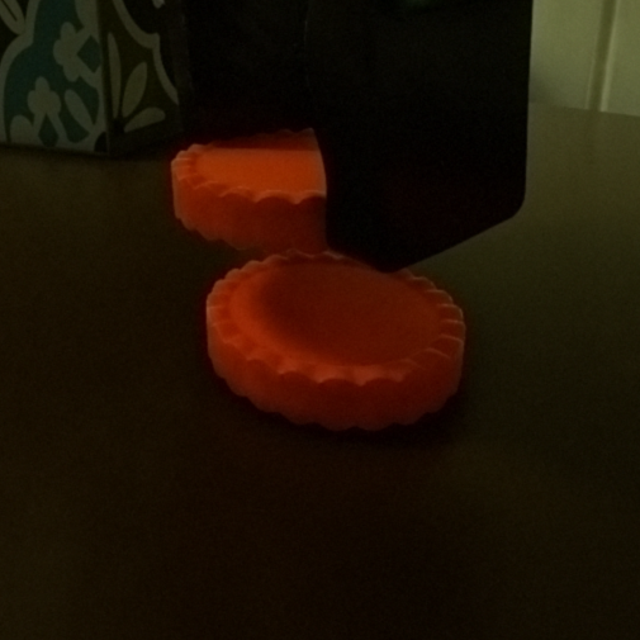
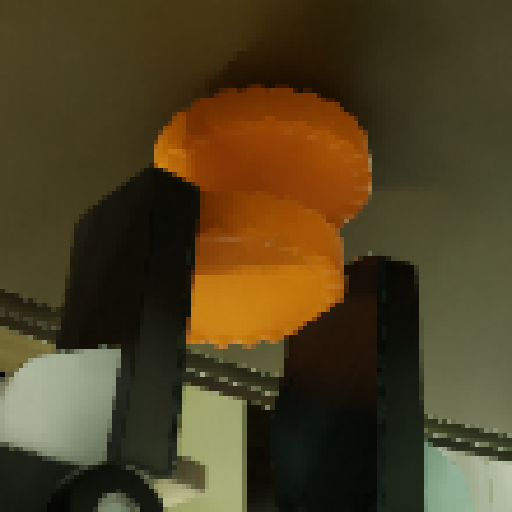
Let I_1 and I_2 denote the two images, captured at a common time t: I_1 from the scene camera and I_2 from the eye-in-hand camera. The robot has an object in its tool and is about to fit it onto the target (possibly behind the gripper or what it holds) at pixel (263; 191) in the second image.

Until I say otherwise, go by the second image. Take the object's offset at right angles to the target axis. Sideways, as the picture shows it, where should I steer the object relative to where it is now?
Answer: Further right
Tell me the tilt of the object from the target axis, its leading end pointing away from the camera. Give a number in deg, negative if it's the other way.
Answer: -1
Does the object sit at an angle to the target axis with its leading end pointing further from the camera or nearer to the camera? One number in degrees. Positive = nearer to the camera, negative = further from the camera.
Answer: 1
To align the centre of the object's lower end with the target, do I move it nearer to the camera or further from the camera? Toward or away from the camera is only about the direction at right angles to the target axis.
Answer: Further
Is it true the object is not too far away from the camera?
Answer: Yes
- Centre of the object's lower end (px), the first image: (295, 204)
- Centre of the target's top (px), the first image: (329, 301)
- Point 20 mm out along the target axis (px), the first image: (333, 151)
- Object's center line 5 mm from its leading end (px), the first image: (295, 168)
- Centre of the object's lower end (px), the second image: (226, 253)
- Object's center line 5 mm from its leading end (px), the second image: (226, 284)
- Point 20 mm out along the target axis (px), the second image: (267, 310)
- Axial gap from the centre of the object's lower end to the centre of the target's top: 11.9 mm
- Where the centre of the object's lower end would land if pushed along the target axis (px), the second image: (226, 184)
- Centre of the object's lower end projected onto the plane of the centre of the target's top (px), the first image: (294, 286)
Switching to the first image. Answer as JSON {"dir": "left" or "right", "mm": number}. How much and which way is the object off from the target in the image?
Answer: {"dir": "left", "mm": 4.6}
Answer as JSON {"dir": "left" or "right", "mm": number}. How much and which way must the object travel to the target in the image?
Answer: {"dir": "right", "mm": 4.6}
